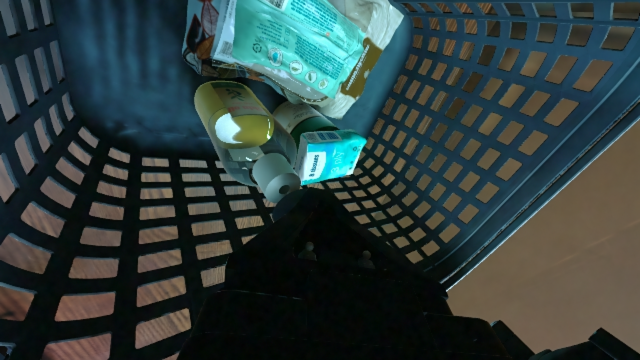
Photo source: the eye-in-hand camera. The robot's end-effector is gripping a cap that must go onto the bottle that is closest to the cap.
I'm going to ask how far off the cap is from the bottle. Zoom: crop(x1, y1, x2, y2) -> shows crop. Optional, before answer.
crop(250, 150, 350, 250)
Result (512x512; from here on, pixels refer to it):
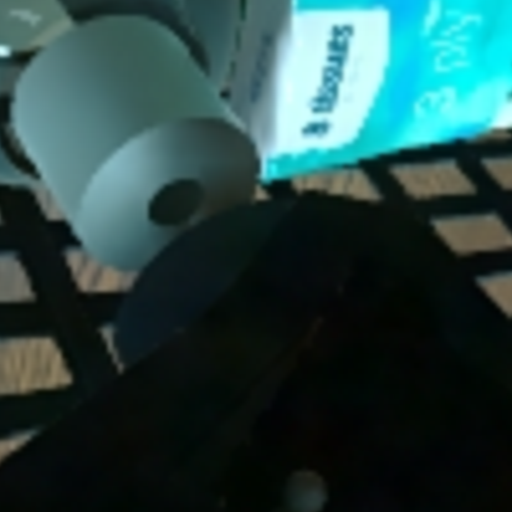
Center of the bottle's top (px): (176, 202)
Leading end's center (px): (232, 297)
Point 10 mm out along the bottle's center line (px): (208, 251)
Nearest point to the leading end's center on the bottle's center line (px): (224, 274)
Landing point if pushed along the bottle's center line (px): (184, 226)

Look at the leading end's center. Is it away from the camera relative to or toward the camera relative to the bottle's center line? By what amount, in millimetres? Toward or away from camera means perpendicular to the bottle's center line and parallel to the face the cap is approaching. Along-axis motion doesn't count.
Away, 5.0 mm

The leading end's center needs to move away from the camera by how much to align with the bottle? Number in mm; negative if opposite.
-5.0
